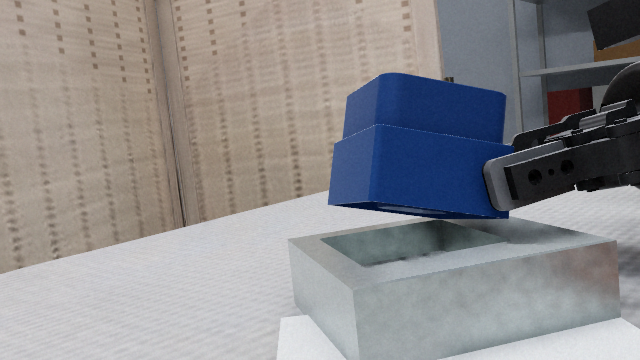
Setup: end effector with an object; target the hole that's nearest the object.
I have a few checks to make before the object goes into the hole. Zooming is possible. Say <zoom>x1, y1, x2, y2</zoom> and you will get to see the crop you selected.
<zoom>270, 20, 610, 360</zoom>
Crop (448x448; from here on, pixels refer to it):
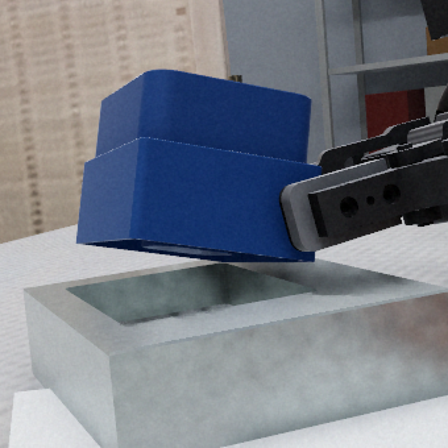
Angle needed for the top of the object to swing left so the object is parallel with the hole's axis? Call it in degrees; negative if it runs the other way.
11
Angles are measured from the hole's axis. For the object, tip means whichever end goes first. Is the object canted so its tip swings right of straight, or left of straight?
Left
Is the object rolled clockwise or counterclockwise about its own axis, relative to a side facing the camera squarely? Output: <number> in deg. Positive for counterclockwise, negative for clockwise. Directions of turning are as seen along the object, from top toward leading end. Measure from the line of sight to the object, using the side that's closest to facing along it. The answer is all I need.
24
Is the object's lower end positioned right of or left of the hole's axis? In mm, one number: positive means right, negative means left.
3
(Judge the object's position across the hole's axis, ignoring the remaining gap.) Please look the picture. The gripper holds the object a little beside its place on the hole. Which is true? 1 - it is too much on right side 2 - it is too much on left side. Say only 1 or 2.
1
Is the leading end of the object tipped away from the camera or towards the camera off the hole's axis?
towards
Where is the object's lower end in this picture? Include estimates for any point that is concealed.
(185, 252)
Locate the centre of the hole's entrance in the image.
(180, 289)
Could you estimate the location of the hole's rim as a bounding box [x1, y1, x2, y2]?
[63, 262, 320, 325]
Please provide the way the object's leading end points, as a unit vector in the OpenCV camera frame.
[-0.11, 0.99, -0.10]
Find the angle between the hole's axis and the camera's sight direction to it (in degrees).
78
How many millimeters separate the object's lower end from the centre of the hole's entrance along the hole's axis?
14 mm
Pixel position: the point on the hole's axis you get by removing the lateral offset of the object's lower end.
(177, 251)
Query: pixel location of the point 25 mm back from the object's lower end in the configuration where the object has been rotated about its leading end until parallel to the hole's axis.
(179, 181)
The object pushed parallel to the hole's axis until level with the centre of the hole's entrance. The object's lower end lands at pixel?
(189, 290)
